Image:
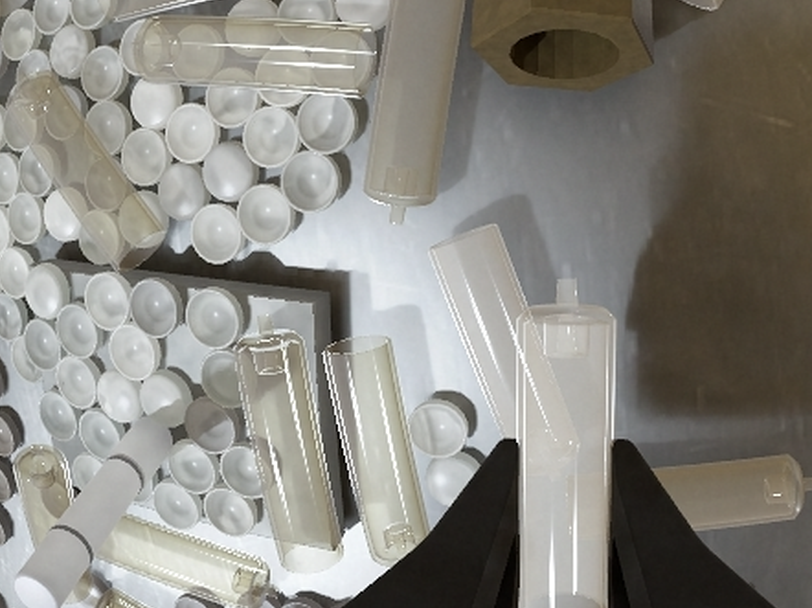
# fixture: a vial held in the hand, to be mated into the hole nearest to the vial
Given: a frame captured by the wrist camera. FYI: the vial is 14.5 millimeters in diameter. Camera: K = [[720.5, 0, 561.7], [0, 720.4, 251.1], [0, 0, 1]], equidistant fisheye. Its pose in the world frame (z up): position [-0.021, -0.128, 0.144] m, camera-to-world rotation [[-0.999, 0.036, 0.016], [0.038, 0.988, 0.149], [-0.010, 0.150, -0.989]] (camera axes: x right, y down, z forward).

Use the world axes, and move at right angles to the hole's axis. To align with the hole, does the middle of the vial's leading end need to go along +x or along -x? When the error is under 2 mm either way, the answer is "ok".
ok
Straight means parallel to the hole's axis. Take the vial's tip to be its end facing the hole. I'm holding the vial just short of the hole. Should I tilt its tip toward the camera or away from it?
Away from the camera.
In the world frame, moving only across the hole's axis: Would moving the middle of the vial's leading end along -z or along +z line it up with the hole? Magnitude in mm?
+z, 2.9 mm
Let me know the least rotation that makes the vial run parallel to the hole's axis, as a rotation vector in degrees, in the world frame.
[14, -1, 0]
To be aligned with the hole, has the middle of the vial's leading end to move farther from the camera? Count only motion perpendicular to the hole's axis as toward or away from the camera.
No
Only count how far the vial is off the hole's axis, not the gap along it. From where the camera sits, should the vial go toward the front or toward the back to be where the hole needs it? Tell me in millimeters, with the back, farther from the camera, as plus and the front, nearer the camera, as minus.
-3.1 mm
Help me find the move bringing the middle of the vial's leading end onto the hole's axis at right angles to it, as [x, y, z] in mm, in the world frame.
[0.5, -1.1, 2.9]
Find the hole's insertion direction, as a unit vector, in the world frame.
[-0.04, -0.94, -0.35]
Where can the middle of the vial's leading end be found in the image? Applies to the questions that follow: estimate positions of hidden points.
x=567, y=279
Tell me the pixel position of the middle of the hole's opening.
x=564, y=55
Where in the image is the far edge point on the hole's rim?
x=564, y=79
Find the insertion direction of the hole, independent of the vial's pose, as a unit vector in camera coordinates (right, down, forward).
[0.01, -0.98, 0.20]
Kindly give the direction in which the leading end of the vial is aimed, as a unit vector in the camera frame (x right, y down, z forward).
[0.01, -1.00, -0.04]
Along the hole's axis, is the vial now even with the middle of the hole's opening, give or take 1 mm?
No
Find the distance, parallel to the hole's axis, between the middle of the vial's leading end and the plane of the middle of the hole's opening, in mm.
33.8 mm
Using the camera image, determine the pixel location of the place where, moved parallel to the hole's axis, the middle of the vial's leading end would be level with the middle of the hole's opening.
x=568, y=64
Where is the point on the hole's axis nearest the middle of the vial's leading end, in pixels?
x=563, y=275
